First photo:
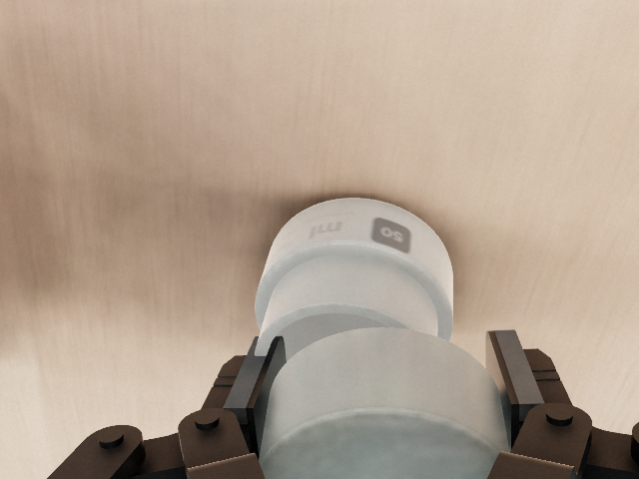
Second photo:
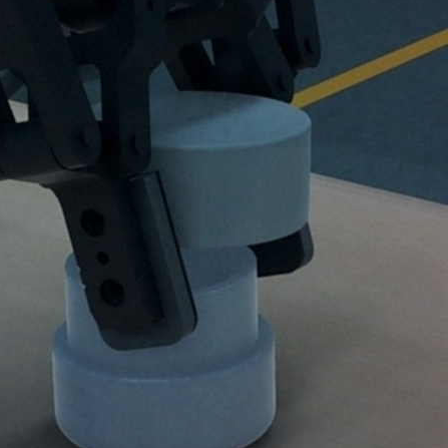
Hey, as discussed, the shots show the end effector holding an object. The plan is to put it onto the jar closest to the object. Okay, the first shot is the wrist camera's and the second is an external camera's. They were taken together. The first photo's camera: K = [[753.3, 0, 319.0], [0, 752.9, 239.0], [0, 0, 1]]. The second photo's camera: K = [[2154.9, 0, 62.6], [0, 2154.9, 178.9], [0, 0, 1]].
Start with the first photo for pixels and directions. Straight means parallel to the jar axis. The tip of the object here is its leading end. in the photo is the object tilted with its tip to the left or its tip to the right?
left
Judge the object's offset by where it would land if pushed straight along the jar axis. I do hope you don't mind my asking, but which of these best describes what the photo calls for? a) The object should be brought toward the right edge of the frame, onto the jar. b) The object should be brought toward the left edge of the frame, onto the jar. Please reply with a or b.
b
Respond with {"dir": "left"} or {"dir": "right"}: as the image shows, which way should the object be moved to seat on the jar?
{"dir": "left"}
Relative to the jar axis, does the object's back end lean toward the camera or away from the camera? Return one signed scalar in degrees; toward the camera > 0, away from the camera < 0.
0.6
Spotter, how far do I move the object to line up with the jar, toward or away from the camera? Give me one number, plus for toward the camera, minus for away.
+1.7 mm
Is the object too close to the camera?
No.
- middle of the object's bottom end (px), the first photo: (383, 412)
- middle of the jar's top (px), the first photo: (343, 373)
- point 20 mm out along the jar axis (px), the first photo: (333, 440)
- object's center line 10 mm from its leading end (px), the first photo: (383, 447)
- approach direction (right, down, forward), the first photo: [0.14, -0.59, 0.80]
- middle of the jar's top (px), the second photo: (160, 261)
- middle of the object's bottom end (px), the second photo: (192, 214)
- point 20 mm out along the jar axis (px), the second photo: (157, 178)
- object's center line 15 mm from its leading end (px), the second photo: (193, 151)
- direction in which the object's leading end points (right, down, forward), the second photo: [0.01, 0.96, 0.27]
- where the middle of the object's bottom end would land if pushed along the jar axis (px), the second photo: (193, 249)
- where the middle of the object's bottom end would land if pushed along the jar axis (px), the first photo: (386, 384)
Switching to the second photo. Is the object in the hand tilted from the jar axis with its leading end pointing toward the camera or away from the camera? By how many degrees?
3.6 degrees toward
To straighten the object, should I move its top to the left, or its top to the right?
Top to the left
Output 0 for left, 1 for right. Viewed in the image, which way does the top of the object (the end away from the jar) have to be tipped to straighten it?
0
